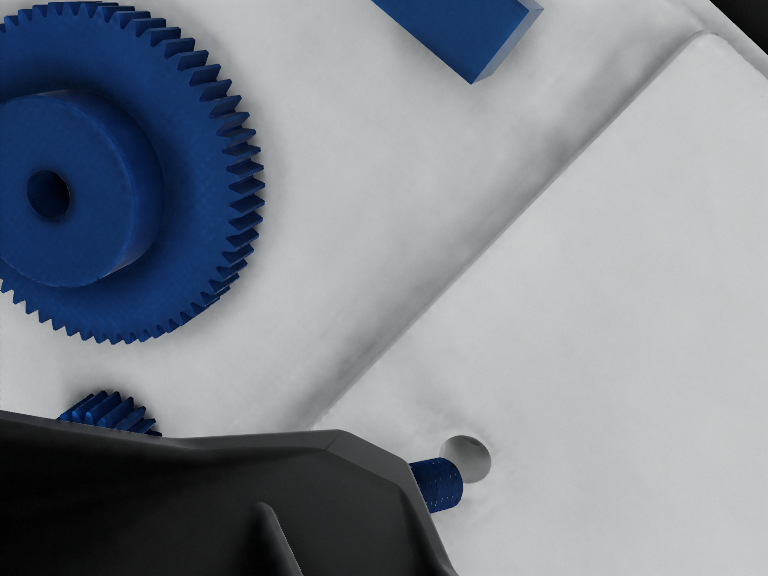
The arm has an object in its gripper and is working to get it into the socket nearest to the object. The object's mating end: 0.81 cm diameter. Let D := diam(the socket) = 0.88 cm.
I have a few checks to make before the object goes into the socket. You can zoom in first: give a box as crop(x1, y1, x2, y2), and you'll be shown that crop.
crop(380, 380, 530, 530)
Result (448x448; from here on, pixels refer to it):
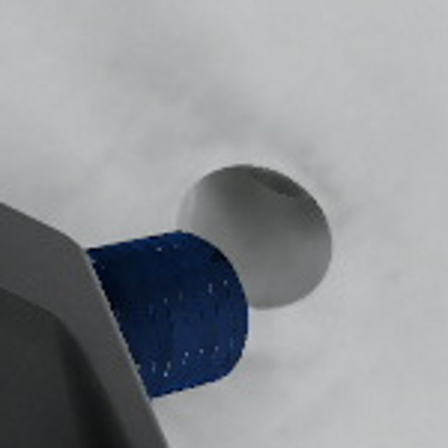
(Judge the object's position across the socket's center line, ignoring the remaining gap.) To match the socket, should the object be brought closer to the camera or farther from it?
Farther
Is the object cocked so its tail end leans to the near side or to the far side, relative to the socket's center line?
Near side
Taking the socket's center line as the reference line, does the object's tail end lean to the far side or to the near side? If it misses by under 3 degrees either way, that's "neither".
Near side
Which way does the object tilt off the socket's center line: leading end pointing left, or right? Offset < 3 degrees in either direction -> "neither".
Right
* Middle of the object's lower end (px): [187, 307]
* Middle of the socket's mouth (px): [252, 238]
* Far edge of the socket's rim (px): [224, 300]
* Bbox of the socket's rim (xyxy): [176, 168, 329, 308]
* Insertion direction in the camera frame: [0.29, -0.30, 0.91]
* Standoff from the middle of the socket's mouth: 11.1 mm
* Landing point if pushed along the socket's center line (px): [232, 210]
